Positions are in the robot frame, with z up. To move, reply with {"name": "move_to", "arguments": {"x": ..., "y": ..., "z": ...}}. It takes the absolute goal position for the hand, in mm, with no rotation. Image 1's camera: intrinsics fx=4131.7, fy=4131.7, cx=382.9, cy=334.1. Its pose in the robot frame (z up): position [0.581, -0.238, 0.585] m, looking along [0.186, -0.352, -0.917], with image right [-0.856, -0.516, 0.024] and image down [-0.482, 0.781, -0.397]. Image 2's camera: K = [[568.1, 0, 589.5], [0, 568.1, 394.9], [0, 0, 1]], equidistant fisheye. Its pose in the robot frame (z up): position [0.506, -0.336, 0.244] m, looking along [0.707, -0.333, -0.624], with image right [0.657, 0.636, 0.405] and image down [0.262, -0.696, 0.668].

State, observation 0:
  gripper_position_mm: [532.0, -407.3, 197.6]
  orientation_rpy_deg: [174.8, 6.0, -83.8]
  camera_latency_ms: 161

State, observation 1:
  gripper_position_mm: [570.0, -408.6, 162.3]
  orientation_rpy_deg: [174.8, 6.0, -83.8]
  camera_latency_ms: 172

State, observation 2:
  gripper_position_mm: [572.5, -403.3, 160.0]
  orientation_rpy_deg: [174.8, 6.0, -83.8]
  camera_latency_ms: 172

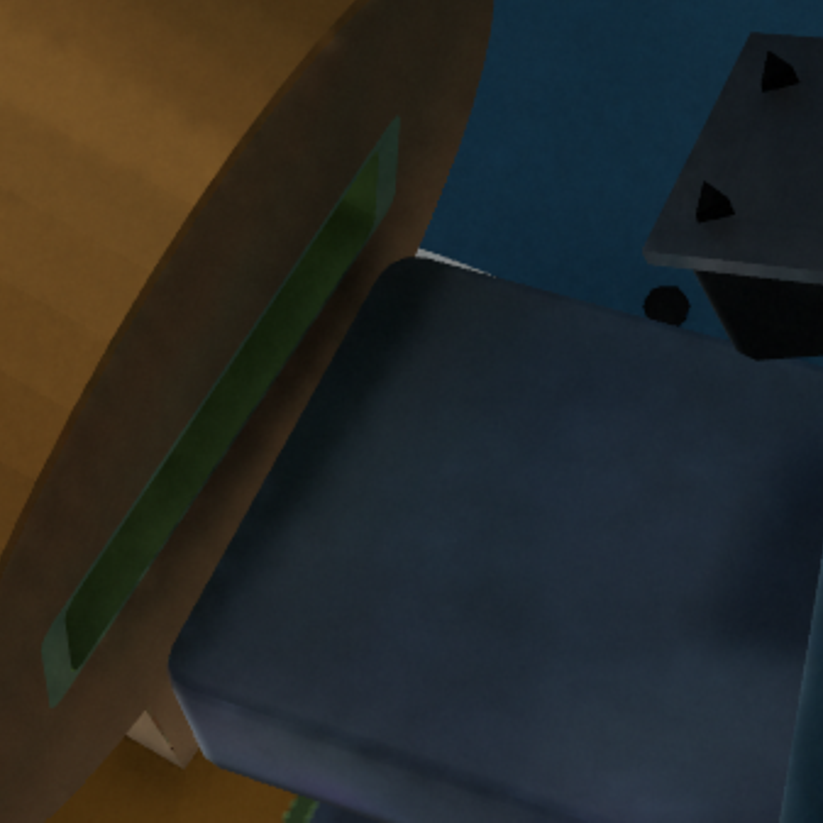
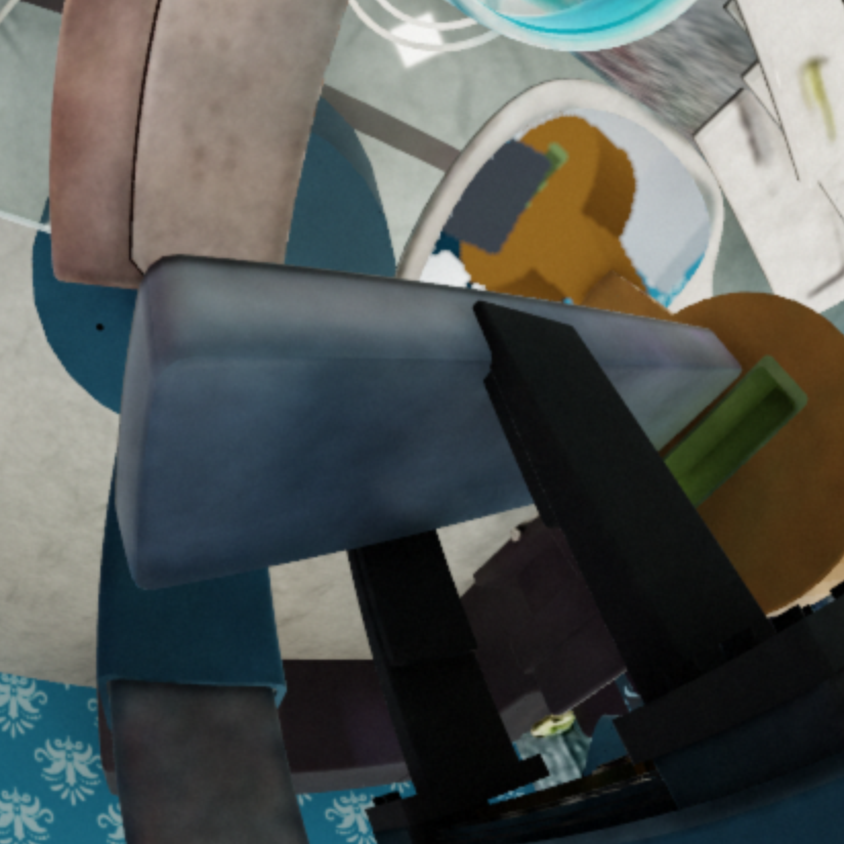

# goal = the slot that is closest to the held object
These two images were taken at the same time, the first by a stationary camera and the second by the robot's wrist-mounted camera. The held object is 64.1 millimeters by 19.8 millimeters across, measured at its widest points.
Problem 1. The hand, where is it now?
[572.5, -403.3, 160.0]
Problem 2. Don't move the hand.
{"name": "move_to", "arguments": {"x": 572.5, "y": -403.3, "z": 160.0}}
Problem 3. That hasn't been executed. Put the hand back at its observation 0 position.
{"name": "move_to", "arguments": {"x": 532.0, "y": -407.3, "z": 197.6}}
